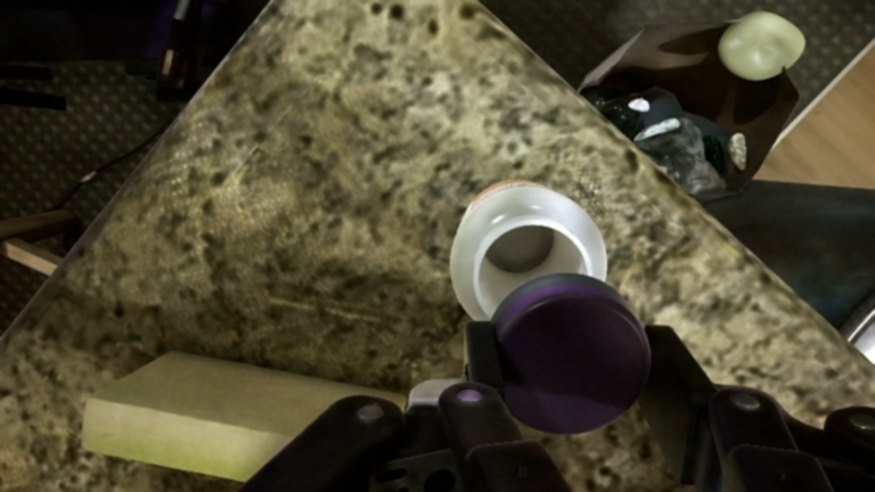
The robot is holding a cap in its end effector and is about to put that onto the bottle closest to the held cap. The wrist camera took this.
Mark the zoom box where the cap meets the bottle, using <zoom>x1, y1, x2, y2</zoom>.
<zoom>400, 182, 710, 492</zoom>
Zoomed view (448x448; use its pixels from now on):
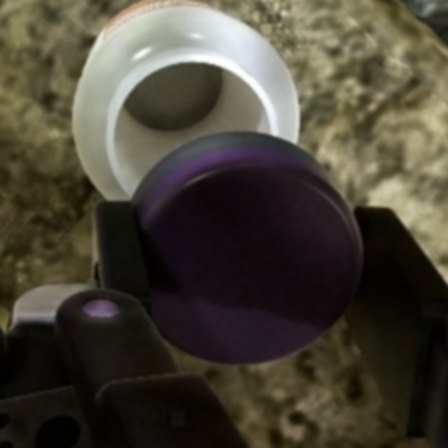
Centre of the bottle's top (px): (192, 139)
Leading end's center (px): (232, 231)
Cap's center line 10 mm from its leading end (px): (243, 259)
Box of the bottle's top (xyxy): [107, 54, 279, 222]
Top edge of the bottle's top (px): (193, 52)
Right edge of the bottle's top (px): (279, 140)
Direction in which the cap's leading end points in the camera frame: [0.00, -0.34, 0.94]
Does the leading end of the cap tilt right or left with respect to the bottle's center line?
Left
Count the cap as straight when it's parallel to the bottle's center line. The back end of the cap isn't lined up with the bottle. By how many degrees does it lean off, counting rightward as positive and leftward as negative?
+4.1°
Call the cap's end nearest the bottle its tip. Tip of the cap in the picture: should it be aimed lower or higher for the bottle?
lower
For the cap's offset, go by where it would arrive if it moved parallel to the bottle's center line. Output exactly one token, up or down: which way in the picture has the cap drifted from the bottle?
down
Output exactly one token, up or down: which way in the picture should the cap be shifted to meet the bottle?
up
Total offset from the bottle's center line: 14.7 mm
